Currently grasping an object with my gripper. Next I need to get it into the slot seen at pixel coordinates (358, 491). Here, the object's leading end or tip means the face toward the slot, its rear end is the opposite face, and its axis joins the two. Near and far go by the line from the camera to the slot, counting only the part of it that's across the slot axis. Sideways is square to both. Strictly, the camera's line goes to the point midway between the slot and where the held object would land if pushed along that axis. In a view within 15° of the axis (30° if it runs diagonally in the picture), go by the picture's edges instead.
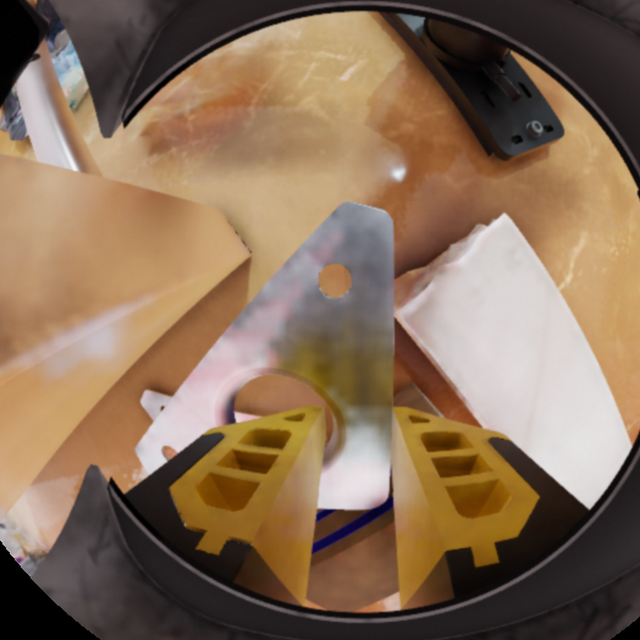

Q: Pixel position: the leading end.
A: [380, 503]

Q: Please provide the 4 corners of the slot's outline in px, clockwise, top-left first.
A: [313, 515], [406, 452], [409, 459], [312, 524]

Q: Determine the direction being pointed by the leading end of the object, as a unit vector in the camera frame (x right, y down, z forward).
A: [0.72, 0.70, 0.04]

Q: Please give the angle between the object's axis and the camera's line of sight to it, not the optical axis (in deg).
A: 57

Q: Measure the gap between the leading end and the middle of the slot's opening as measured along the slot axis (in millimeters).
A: 2.6

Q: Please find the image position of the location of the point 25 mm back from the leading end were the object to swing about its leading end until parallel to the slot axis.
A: [333, 463]

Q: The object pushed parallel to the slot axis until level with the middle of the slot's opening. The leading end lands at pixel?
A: [385, 507]

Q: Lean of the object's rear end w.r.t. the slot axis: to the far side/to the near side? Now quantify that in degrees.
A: 1 degree to the near side

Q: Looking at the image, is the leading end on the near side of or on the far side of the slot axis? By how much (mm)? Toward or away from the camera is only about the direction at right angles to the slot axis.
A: 24.8 mm to the near side

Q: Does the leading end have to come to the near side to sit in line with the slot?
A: No

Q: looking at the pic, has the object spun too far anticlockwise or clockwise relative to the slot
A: clockwise

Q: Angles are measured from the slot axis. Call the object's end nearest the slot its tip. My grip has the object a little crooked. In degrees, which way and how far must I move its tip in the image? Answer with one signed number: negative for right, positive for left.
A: 6°

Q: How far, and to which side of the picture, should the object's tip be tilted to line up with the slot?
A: 6° to the left
